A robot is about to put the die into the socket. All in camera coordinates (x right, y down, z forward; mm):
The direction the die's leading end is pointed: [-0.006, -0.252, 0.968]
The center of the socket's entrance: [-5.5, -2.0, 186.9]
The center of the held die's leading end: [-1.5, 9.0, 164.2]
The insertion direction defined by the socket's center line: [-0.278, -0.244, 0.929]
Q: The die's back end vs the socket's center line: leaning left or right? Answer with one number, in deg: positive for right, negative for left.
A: -16
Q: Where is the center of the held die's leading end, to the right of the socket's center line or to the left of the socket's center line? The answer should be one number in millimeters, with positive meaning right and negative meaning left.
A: -3
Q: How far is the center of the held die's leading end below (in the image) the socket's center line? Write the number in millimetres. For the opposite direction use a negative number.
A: 5
